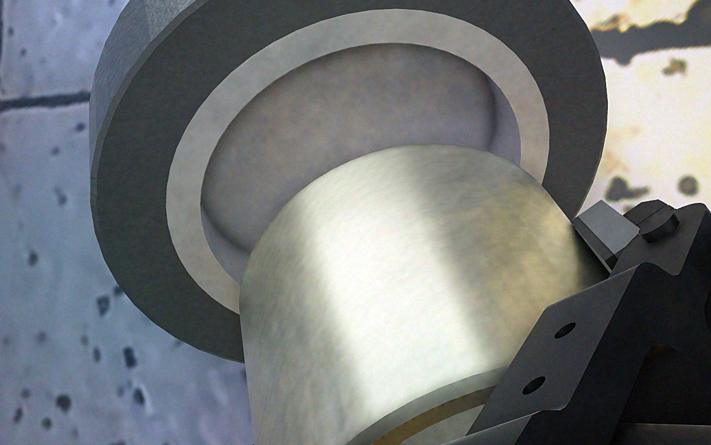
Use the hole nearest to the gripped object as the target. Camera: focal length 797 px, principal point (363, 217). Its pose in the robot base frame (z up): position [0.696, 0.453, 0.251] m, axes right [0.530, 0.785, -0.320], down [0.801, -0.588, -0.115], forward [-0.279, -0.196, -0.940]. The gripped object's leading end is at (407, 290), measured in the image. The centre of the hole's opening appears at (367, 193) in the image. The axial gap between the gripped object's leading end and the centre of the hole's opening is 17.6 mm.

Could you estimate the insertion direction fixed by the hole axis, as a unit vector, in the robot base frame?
[-0.84, 0.01, -0.54]
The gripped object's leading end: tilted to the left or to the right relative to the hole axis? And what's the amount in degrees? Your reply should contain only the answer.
1° right
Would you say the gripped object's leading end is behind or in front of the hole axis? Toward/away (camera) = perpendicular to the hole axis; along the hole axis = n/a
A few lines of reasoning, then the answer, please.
Leading end at (407, 290), hole at (367, 193)
Gap along the axis ≈ 17.6 mm
Pushed straight in, it lands at (383, 236)
Its miss has a component of 45.4 px away from the viewer
Scale that way ≈ 3.39 px/mm
Offset = 45.4 / 3.39 = 13.4 mm
Final answer: Behind
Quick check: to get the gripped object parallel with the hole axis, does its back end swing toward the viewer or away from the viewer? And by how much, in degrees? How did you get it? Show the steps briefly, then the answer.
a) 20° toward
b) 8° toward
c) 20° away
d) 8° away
Leading end at (407, 290)
30 mm back along its center line: (449, 393)
If it were straight, that would be at (459, 405)
The difference has a component of 13.4 px toward the viewer
At about 3.2 px/mm, that's 13.4 / 3.2 = 4.2 mm
Its back end leans asin(4.2 / 30) = 8° that way, so its leading end points away from the viewer
Final answer: d
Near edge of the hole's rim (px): (308, 61)
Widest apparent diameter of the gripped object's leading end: 337 px
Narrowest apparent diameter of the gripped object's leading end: 258 px
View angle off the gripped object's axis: 40°
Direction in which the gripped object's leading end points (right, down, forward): [-0.20, -0.53, 0.83]
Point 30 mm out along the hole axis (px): (411, 291)
